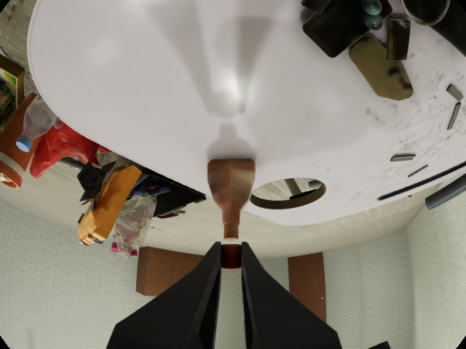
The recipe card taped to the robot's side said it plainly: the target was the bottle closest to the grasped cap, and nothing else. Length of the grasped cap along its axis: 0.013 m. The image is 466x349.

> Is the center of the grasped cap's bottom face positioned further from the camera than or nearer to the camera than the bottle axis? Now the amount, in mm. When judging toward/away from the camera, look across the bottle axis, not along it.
Can't tell exactly from this view: probably between 18 mm nearer and 3 mm nearer. I'd look again from closer, or from another side.
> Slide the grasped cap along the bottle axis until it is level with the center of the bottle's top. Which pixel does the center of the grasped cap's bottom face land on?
(231, 236)
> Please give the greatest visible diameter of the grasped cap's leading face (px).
23
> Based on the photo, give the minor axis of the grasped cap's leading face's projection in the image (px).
1
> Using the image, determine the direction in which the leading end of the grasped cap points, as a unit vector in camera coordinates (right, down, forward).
[0.00, -0.95, 0.31]
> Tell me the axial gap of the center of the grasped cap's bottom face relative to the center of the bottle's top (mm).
5
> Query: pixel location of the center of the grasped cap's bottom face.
(231, 244)
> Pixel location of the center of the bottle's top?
(231, 239)
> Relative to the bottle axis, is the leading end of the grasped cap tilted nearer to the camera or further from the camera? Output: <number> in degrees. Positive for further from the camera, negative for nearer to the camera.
-12
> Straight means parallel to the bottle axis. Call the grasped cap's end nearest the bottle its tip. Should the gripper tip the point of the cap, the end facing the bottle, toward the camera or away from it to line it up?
Away from it
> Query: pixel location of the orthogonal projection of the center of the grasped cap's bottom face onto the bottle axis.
(231, 246)
